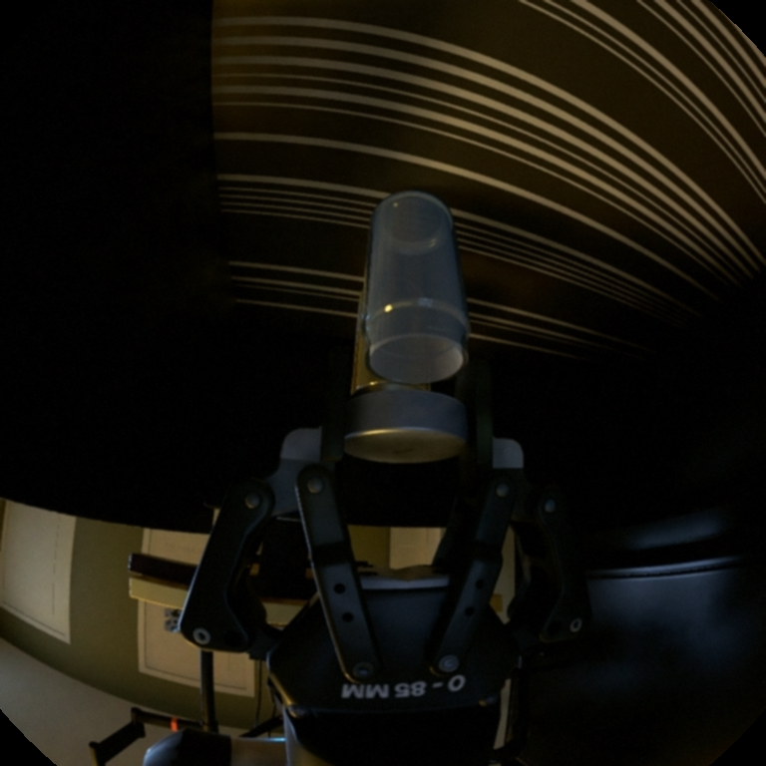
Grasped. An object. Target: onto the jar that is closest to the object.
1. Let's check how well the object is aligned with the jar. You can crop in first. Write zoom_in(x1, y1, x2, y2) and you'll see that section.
zoom_in(290, 240, 550, 500)
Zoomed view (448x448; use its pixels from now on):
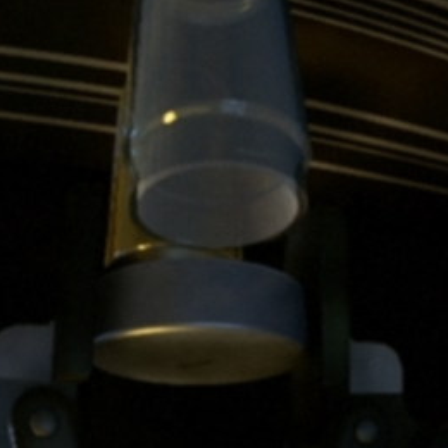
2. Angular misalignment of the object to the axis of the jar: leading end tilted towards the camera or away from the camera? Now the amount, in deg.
1° towards
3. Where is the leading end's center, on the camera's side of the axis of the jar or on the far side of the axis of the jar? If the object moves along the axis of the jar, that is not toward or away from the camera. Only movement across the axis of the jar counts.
Far side
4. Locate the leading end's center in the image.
(196, 300)
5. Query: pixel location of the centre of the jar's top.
(216, 167)
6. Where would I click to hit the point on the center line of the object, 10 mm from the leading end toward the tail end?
(196, 347)
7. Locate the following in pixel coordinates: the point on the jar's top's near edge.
(217, 108)
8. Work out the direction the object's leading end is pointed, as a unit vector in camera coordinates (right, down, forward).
[0.03, -0.91, 0.42]
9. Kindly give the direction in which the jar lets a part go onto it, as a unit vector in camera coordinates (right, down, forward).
[0.03, -0.90, 0.44]
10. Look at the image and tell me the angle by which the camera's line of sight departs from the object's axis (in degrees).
70
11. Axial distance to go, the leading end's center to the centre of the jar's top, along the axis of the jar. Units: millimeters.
31 mm
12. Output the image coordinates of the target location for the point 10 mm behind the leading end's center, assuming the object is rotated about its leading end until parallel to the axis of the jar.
(195, 347)
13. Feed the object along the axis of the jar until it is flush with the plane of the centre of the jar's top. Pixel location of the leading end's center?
(196, 174)
